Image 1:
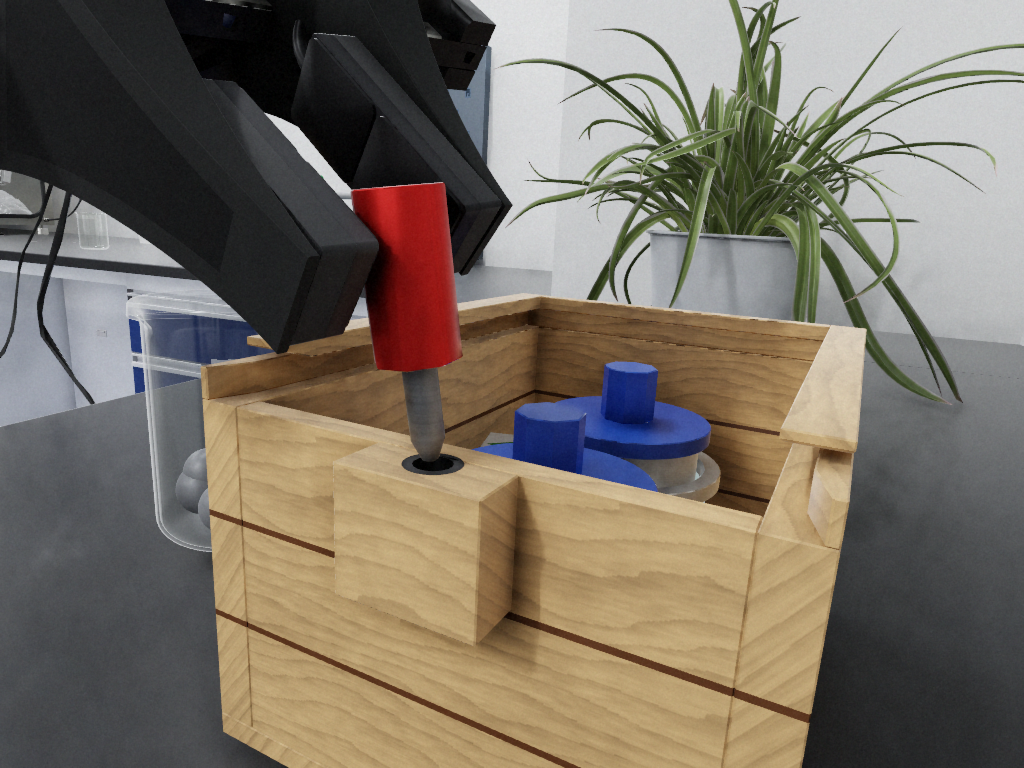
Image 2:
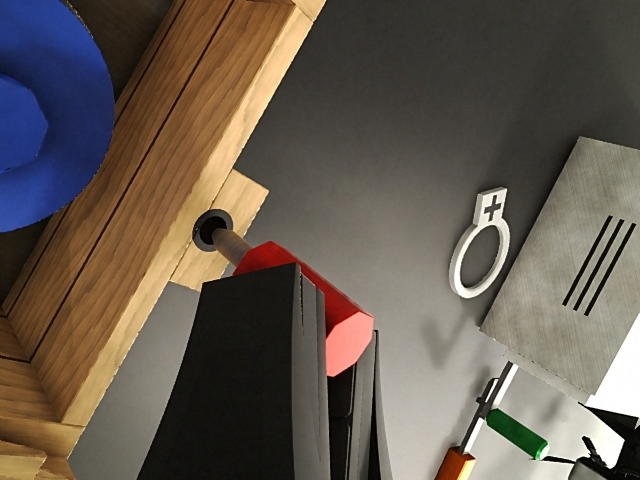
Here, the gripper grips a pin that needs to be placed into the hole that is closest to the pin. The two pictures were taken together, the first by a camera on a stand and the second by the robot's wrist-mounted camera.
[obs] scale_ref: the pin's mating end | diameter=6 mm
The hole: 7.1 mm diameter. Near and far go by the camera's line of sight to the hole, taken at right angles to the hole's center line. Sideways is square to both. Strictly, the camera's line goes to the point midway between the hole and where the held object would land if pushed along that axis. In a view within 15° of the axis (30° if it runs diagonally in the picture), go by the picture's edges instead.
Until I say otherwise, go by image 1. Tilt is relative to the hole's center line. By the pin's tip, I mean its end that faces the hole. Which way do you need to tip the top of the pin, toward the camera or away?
away
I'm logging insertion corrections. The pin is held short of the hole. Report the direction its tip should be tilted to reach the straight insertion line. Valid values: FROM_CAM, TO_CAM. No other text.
TO_CAM
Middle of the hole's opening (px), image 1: (433, 463)
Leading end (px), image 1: (430, 459)
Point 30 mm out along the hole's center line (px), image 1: (436, 292)
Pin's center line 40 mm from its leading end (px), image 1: (401, 225)
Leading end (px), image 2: (216, 233)
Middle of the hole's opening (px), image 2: (213, 230)
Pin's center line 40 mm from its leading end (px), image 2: (325, 327)
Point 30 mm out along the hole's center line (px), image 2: (286, 281)
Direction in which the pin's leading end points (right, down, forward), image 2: [-0.64, -0.46, 0.62]
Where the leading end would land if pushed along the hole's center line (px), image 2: (214, 232)
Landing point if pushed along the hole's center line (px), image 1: (430, 464)
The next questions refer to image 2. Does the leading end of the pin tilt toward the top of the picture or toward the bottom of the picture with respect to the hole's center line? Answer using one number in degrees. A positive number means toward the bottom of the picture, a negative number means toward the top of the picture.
-4
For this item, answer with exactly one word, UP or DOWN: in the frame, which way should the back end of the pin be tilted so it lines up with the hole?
UP
